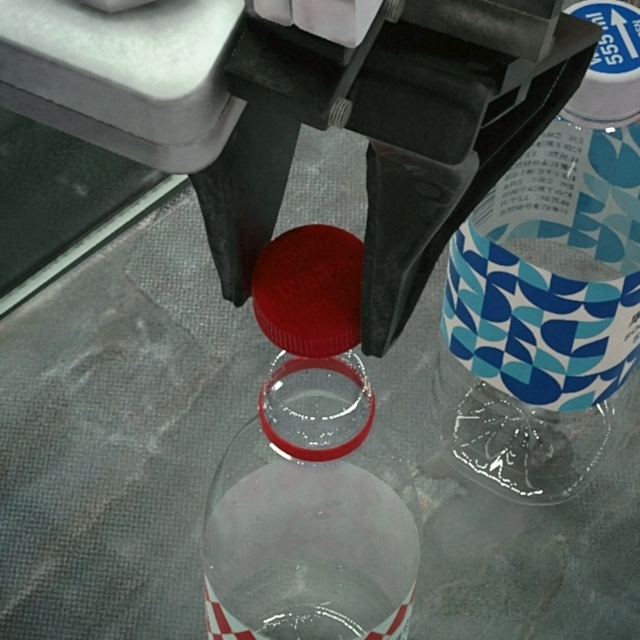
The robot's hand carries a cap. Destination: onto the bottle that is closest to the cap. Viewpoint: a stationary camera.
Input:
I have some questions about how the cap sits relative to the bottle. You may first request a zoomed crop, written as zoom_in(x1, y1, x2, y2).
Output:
zoom_in(140, 190, 450, 500)
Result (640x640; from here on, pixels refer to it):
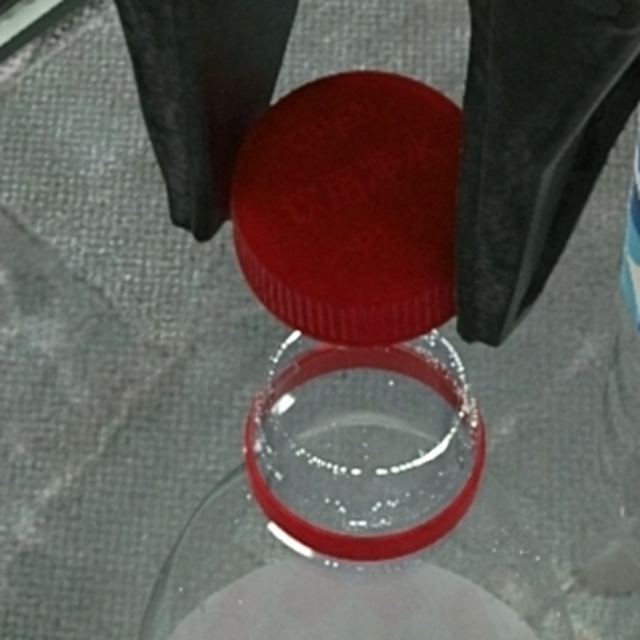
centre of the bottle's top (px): (367, 388)
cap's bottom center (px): (366, 227)
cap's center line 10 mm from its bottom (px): (362, 185)
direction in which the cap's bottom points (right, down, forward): [0.05, 0.44, 0.90]
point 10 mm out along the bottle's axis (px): (369, 340)
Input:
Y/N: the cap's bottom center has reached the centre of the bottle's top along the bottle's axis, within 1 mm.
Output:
no
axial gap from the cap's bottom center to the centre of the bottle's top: 33.9 mm
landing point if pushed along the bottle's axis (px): (360, 398)
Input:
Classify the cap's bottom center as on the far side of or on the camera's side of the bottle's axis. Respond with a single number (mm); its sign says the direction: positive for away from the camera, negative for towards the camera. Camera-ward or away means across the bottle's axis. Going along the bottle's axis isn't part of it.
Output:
-1.4
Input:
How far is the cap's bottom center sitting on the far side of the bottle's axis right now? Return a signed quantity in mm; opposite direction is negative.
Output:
-1.4
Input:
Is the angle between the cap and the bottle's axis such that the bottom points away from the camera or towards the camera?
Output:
away
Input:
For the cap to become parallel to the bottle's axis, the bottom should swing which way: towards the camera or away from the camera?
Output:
towards
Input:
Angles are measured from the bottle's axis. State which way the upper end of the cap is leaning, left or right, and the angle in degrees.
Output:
Left, 4 degrees
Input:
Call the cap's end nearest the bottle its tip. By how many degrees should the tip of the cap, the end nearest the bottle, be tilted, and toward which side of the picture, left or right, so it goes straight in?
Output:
4° to the left
